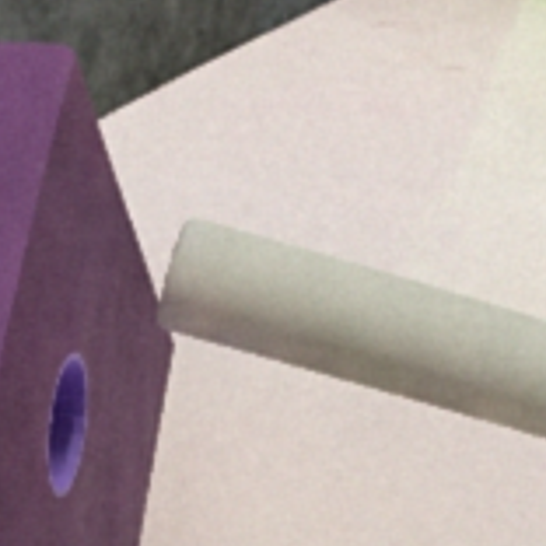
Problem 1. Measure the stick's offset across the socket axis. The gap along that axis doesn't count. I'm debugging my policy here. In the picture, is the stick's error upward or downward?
Upward
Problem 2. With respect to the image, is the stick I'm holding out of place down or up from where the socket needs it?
up
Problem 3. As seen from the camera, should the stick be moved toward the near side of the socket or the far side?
near
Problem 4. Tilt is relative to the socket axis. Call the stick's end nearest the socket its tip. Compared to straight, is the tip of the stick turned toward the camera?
Yes
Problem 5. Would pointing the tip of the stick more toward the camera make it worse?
Yes
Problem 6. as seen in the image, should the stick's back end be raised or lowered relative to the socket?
it should be raised.
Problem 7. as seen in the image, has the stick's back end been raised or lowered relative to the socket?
it's been lowered.
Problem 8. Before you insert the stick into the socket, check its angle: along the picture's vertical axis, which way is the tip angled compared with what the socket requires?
Up
